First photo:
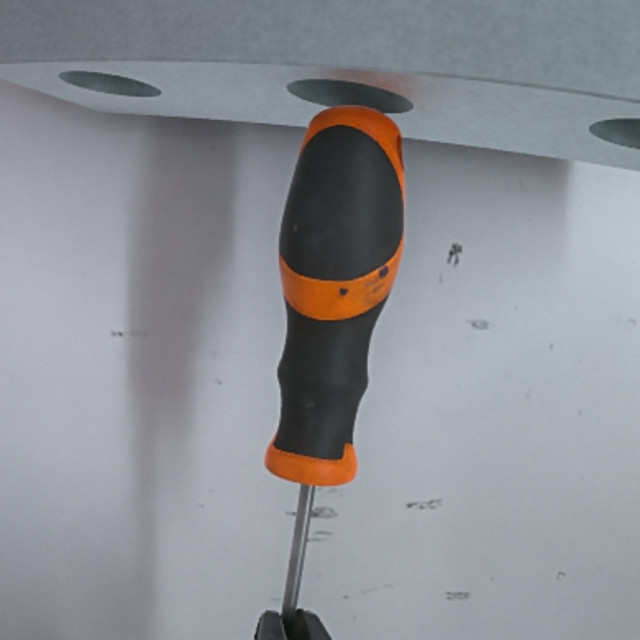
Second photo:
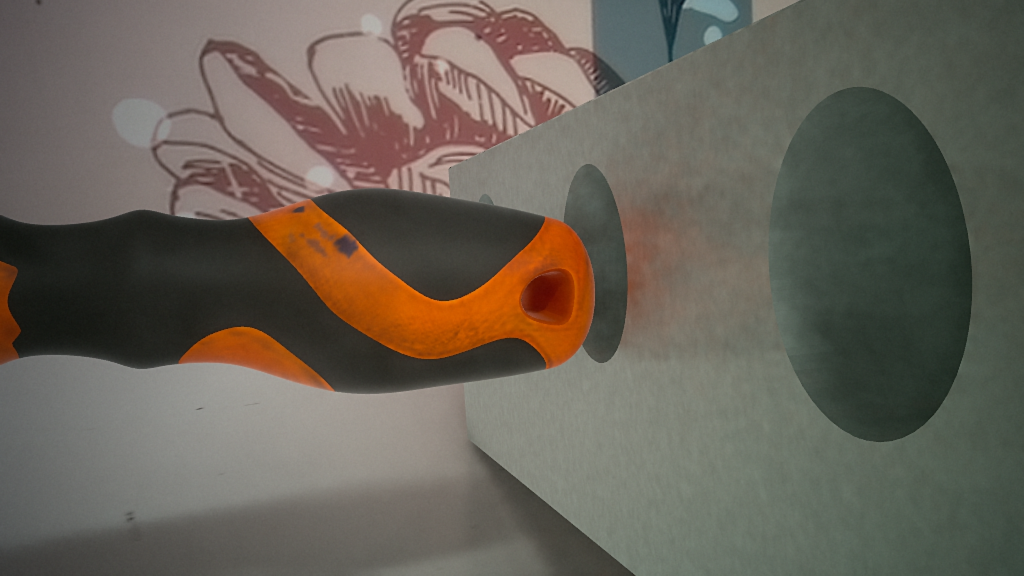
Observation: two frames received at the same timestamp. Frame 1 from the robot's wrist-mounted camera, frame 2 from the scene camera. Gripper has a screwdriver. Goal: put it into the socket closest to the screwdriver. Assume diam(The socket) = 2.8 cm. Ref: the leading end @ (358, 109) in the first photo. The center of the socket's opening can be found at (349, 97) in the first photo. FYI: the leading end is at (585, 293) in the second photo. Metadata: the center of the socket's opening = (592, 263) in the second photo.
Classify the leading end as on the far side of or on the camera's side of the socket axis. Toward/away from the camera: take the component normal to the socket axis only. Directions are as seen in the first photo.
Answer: far side
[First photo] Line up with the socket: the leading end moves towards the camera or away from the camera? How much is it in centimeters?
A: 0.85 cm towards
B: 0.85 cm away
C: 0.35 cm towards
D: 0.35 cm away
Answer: C
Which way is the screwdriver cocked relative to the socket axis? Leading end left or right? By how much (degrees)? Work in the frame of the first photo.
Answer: left, 1°
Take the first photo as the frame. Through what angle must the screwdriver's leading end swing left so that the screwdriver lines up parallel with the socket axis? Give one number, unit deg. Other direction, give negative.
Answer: -1
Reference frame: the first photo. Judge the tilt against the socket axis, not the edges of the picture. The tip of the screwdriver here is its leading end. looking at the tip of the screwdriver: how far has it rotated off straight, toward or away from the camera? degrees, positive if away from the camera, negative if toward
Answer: +5°
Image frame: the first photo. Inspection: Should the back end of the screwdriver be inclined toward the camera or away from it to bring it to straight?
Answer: The back end should be inclined 5° away from the camera.
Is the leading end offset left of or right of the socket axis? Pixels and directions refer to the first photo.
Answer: right
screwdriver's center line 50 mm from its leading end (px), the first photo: (328, 337)
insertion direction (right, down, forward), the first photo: [0.16, -0.99, -0.04]
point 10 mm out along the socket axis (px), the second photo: (523, 269)
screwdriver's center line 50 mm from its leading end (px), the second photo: (213, 294)
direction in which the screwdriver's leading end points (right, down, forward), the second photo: [0.96, 0.00, 0.29]
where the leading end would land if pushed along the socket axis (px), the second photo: (596, 292)
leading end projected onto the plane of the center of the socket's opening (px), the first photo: (359, 102)
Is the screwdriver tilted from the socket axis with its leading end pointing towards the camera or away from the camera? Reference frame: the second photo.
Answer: away
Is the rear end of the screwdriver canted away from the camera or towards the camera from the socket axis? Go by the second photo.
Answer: towards
